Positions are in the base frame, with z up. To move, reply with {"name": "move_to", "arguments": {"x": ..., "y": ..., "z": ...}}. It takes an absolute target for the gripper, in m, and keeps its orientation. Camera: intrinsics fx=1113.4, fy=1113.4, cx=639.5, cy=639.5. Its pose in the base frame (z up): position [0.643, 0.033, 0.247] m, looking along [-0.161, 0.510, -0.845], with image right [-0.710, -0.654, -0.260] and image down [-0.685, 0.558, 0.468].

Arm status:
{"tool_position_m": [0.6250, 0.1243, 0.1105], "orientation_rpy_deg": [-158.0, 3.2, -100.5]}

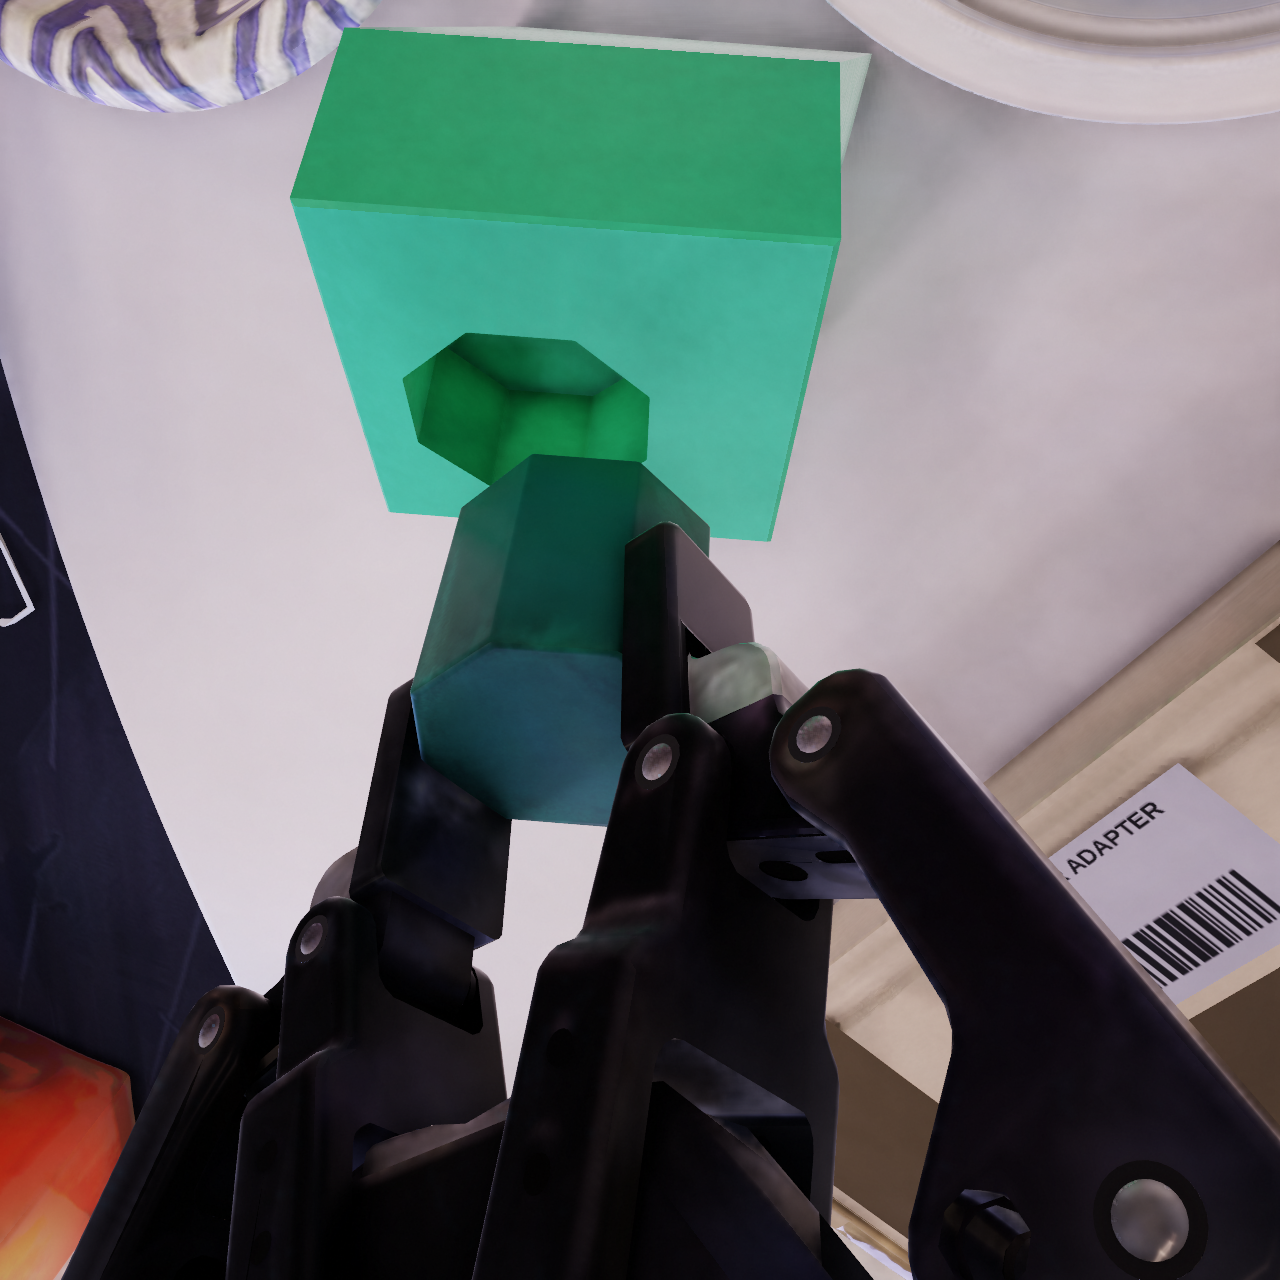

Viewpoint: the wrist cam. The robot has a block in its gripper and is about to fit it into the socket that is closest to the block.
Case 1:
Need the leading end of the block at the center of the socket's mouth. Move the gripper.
{"name": "move_to", "arguments": {"x": 0.6465, "y": 0.1231, "z": 0.0935}}
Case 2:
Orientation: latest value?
[-158.0, 3.2, -100.5]
